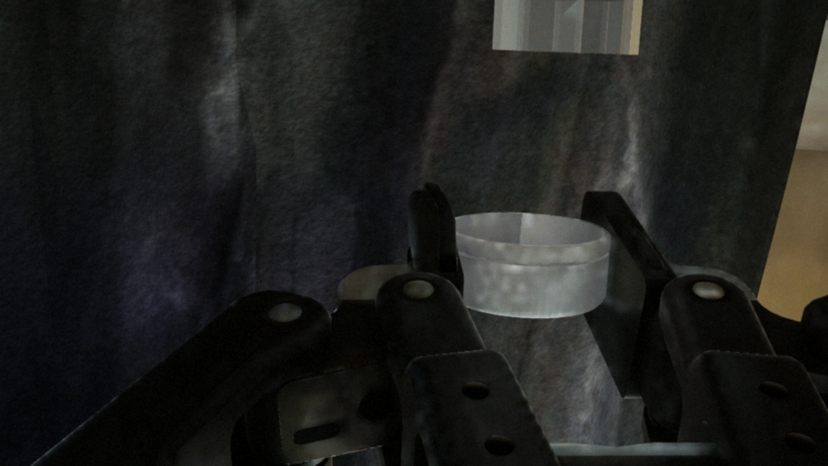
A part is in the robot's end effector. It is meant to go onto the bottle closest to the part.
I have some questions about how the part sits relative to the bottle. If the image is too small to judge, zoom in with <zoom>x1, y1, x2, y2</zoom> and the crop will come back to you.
<zoom>360, 10, 710, 360</zoom>
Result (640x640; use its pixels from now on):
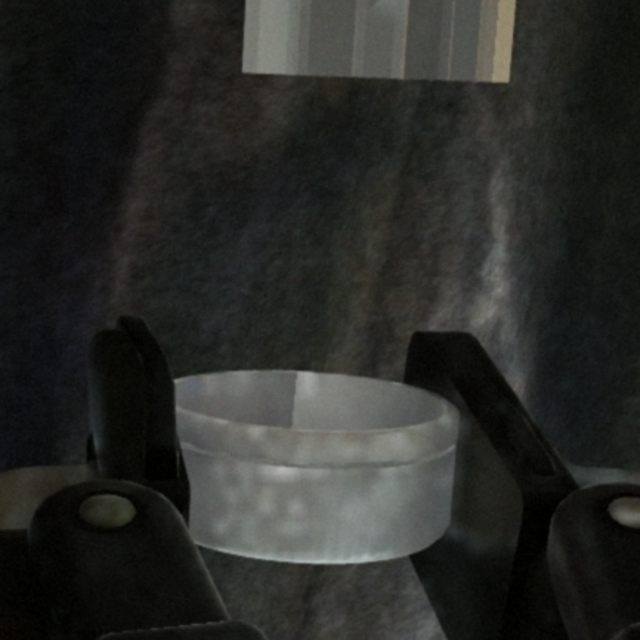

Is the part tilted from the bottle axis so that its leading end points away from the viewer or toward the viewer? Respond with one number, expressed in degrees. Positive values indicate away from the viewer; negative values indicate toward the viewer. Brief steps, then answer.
Leading end at [304, 398]
10 mm back along its center line: [298, 501]
If it were straight, that would be at [298, 501]
The difference has a component of 0.3 px away from the viewer
At about 2.65 px/mm, that's 0.3 / 2.65 = 0.1 mm
Its rear end leans asin(0.1 / 10) = 1° that way, so its leading end points toward the viewer
Answer: -1

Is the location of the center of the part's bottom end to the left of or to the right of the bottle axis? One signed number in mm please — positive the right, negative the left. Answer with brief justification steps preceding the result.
Leading end at [304, 398], bottle at [376, 77]
Gap along the axis ≈ 29.8 mm
Pushed straight on, it lands at [324, 76]
Its miss has a component of 52.4 px to the left
Scale that way ≈ 11.33 px/mm
Offset = 52.4 / 11.33 = 4.6 mm
Answer: -4.6

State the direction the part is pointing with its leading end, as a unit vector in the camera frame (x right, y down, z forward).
[0.03, -0.98, -0.21]
